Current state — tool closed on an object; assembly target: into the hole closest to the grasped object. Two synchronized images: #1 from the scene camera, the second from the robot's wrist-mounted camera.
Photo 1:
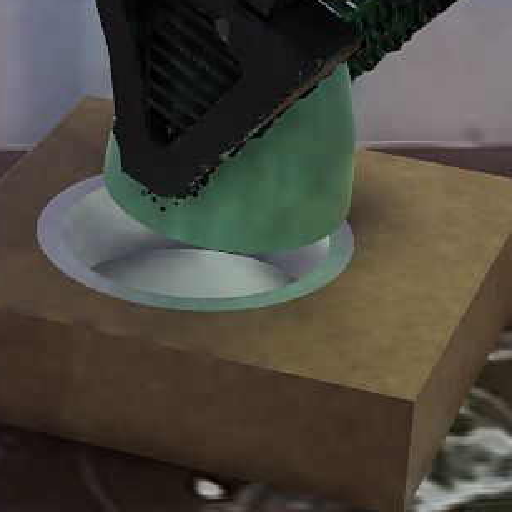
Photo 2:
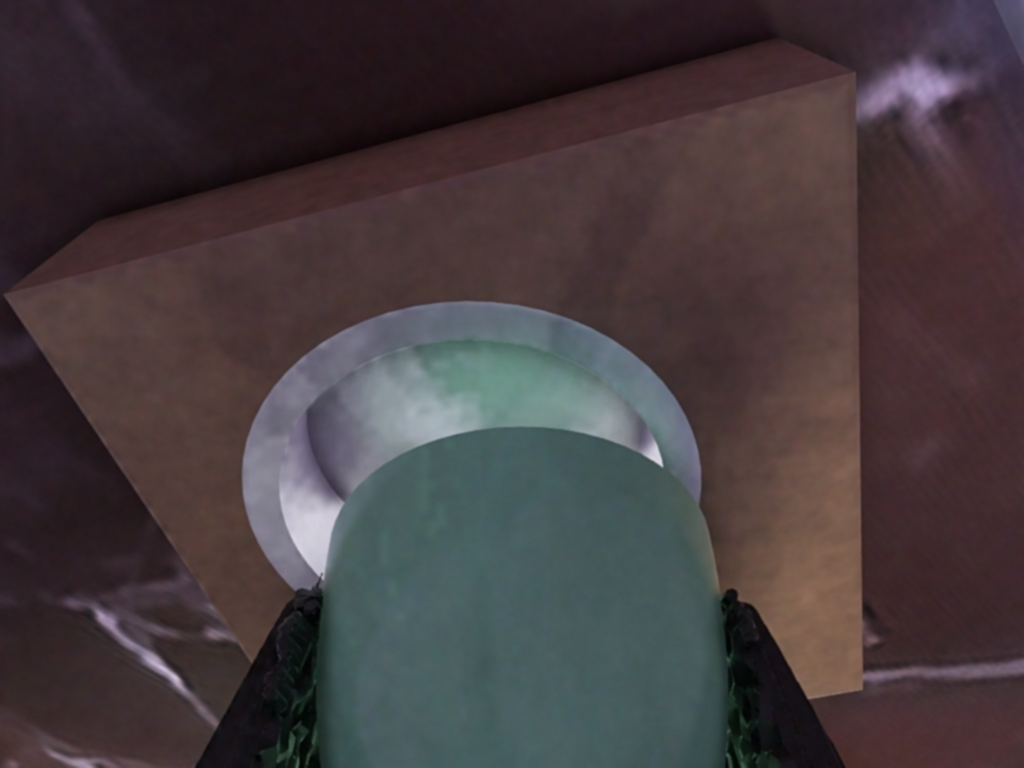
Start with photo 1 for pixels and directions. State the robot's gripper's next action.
Tilt the object's rear end 4° left and 4° away from the camera, pivoting on its leading end. Shift the object 6.9 mm left and 4.6 mm towards the camera. Then push it straight in.
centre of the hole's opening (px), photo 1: (195, 233)
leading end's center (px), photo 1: (226, 186)
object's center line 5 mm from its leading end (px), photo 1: (229, 168)
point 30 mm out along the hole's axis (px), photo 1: (201, 122)
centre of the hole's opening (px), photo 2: (473, 506)
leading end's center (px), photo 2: (519, 567)
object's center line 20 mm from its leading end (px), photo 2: (521, 682)
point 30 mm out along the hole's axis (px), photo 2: (469, 651)
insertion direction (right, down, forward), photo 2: [-0.02, -0.53, 0.85]
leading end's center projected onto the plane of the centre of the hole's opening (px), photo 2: (517, 521)
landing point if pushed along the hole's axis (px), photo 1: (224, 226)
